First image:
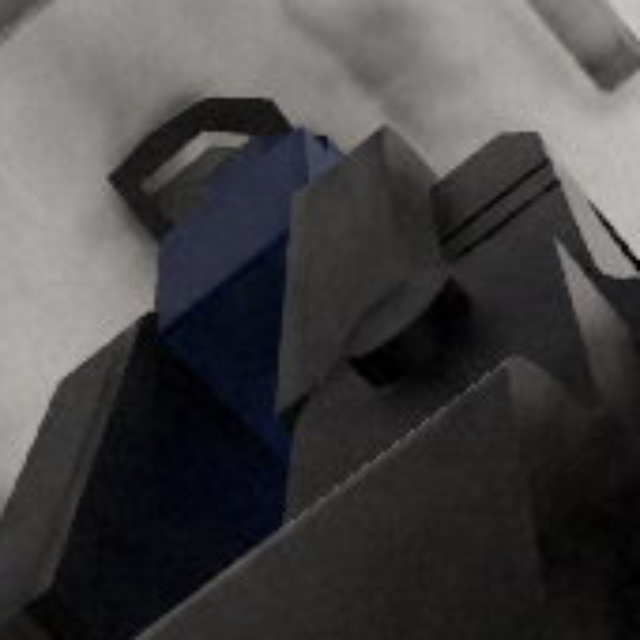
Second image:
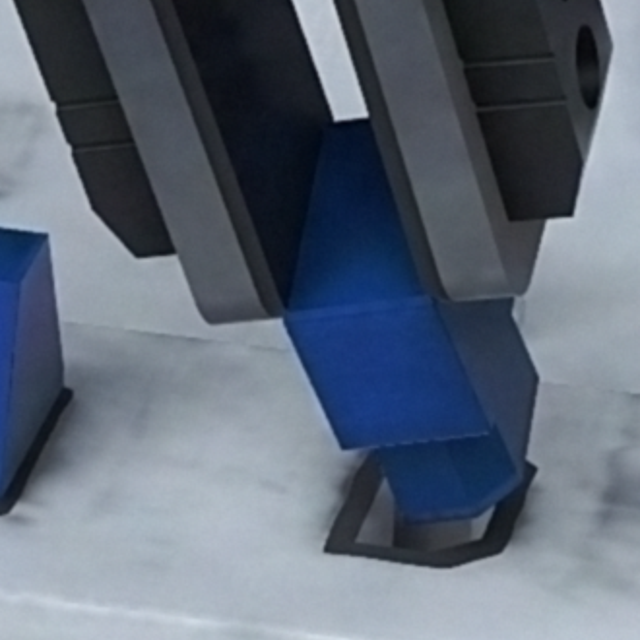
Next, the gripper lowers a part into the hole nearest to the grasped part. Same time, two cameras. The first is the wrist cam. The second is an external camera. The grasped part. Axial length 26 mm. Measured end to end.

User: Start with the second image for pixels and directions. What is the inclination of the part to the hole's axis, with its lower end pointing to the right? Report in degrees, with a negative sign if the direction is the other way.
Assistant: 19
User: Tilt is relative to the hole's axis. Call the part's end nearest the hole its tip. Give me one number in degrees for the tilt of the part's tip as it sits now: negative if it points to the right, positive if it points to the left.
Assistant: -19°
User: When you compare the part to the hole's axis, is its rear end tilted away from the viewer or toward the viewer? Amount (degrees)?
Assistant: Toward, 20°
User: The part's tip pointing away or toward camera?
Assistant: away
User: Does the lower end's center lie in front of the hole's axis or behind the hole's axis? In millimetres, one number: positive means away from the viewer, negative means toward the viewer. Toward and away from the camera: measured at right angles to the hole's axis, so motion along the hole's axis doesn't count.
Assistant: -3.4
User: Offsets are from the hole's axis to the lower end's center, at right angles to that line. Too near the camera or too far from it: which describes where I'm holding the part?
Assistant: Too near the camera.
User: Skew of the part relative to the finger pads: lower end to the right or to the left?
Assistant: Right
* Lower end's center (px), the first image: (329, 229)
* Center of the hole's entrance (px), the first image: (268, 236)
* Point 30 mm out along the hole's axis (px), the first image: (254, 200)
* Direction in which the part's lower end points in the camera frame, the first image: [-0.11, -0.47, 0.88]
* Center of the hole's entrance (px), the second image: (434, 499)
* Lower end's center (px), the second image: (476, 436)
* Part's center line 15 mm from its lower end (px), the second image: (417, 304)
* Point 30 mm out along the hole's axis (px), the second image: (451, 148)
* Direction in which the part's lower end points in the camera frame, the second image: [0.26, 0.65, 0.72]
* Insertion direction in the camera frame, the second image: [-0.07, 0.88, 0.46]
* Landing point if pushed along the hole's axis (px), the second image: (471, 520)
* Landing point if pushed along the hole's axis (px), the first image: (329, 236)
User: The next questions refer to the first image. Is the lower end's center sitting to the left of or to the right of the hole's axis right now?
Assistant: Right
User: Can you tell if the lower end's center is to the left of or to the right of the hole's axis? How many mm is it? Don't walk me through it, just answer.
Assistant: Right, 4.5 mm
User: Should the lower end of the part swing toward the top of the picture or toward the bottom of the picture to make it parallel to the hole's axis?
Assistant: Down
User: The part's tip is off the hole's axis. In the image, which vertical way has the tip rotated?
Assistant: Up
